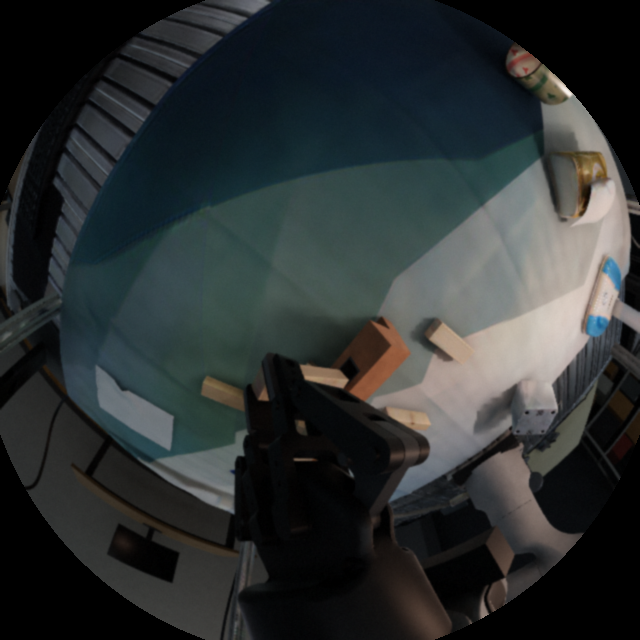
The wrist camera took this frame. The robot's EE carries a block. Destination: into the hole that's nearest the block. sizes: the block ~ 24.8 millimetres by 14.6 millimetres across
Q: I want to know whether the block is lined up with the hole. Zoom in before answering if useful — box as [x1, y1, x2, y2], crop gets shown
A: [230, 290, 390, 450]
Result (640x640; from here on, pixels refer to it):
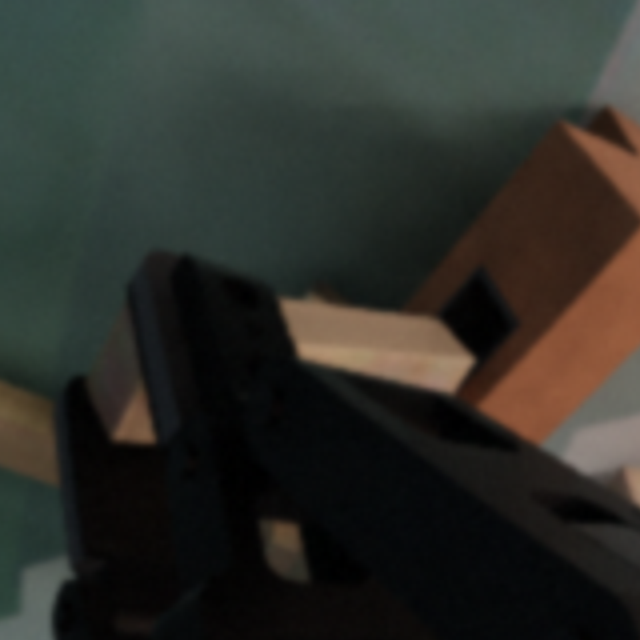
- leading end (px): [428, 382]
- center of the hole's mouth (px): [457, 341]
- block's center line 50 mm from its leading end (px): [243, 370]
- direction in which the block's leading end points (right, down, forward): [0.71, 0.23, 0.66]
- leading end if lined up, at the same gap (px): [444, 338]
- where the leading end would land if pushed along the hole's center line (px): [441, 384]
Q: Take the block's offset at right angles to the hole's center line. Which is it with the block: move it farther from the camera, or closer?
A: Move it closer to the camera, 2.8 mm.
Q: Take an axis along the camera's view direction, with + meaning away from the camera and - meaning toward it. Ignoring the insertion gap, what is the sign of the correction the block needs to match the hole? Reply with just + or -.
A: -
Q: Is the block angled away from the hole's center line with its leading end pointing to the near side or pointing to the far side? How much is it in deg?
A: far side, 3.5°
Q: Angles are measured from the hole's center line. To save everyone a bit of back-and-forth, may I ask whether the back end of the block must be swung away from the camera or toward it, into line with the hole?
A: Away
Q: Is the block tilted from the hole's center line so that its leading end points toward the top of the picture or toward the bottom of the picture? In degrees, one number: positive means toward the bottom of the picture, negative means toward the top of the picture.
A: -3.0
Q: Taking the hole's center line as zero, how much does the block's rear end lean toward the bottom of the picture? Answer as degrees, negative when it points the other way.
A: +3.0
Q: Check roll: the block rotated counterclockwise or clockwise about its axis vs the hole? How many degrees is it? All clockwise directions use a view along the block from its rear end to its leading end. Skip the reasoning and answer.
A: counterclockwise, 8.9°
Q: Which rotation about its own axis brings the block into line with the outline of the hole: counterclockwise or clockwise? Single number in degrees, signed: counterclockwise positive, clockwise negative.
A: -8.9
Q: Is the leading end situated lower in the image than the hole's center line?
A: yes
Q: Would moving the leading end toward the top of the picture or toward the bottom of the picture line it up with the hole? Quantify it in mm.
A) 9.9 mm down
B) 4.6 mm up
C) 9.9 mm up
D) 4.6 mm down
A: C
